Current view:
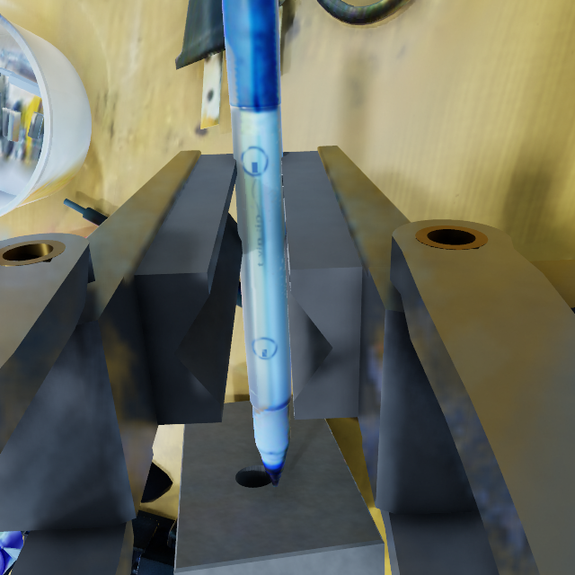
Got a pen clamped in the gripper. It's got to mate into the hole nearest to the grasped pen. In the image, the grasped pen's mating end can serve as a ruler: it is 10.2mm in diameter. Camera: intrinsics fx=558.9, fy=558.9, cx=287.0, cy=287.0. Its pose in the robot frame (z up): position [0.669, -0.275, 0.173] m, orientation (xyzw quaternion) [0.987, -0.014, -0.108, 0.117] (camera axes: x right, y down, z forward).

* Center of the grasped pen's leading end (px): (275, 486)
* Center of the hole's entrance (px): (255, 476)
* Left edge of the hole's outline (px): (235, 477)
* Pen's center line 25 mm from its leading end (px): (271, 409)
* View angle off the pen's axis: 45 deg
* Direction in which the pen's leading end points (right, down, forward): [0.03, 0.90, 0.43]
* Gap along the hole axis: 1.7 mm
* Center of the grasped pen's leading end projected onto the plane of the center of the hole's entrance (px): (275, 492)
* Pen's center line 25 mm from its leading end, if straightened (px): (270, 398)
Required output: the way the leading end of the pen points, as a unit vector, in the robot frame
[-0.07, -0.98, -0.20]
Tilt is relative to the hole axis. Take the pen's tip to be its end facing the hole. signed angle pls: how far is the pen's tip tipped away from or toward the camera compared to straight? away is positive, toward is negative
+12°
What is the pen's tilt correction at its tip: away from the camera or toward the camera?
The tip needs 12° toward the camera.
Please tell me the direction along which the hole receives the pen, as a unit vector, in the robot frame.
[-0.01, -1.00, 0.00]
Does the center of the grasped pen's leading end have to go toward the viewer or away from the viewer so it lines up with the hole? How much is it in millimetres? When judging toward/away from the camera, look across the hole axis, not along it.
8.4 mm away
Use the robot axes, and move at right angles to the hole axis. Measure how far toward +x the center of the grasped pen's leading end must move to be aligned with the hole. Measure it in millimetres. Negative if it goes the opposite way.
-7.3
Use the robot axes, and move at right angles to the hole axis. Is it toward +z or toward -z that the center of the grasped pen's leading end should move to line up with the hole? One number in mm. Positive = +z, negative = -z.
-6.6
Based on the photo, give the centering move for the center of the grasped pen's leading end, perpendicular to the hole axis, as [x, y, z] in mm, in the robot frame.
[-7.3, 0.1, -6.6]
